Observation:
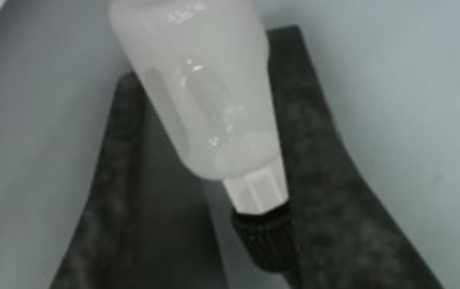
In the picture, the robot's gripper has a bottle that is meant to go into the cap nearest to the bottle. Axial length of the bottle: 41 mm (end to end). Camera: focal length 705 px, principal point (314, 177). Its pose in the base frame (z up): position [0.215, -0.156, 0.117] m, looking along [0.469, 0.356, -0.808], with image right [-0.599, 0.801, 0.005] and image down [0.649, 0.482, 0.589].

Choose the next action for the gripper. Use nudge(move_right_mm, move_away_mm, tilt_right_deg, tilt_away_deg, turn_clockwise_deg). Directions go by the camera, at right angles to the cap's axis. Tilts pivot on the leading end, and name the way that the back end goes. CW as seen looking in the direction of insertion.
nudge(0.0, 6.3, -1, 3, 0)
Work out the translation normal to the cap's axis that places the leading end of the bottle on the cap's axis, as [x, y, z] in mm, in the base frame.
[1.6, -1.1, -6.0]
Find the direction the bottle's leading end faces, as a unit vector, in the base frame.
[0.59, 0.81, -0.04]
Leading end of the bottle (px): (263, 191)
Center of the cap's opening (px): (268, 201)
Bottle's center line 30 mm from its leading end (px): (198, 47)
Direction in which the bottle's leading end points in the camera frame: [0.29, 0.75, 0.59]
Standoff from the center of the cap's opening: 6.6 mm
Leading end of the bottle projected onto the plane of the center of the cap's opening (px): (276, 218)
